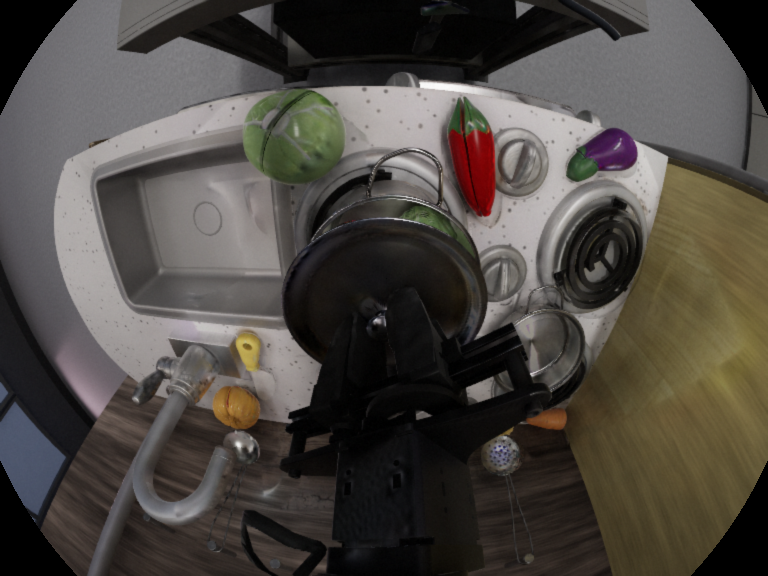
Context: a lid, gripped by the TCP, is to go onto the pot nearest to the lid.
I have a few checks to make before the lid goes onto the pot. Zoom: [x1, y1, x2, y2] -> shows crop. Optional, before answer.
[260, 140, 570, 450]
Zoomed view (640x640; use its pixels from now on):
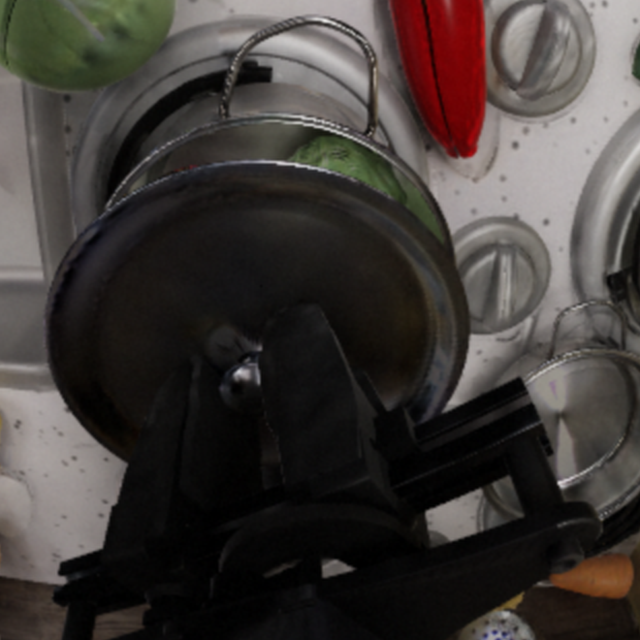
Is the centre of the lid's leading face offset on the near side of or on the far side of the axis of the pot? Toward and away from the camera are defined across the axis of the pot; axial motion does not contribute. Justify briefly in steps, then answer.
Leading end at (257, 351), pot at (272, 301)
Gap along the axis ≈ 13.9 mm
Pushed straight on, it lands at (257, 319)
Its miss has a component of 18.0 px to the far side
Scale that way ≈ 3.46 px/mm
Offset = 18.0 / 3.46 = 5.2 mm
Answer: Far side
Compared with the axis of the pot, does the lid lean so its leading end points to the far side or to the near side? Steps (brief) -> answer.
Leading end at (257, 351)
10 mm back along its center line: (257, 380)
If it were straight, that would be at (256, 377)
The difference has a component of 2.8 px to the far side
At about 3.65 px/mm, that's 2.8 / 3.65 = 0.8 mm
Its tail end leans asin(0.8 / 10) = 5° that way, so its leading end points to the near side
Answer: Near side
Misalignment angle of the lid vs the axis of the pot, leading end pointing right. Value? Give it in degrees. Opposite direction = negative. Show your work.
Leading end at (257, 351)
10 mm back along its center line: (257, 380)
If it were straight, that would be at (256, 377)
The difference has a component of 0.9 px right
At about 4.61 px/mm, that's 0.9 / 4.61 = 0.2 mm
Its tail end leans asin(0.2 / 10) = 1° that way, so its leading end points left
Answer: -1
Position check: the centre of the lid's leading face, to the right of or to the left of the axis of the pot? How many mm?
3.7 mm left
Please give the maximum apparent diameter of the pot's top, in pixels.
372
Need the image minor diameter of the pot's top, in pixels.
327
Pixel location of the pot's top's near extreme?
(273, 111)
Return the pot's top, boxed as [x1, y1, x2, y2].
[87, 112, 457, 441]
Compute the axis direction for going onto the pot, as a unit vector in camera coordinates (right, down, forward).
[0.01, -0.51, 0.86]
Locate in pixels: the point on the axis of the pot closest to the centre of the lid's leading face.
(273, 332)
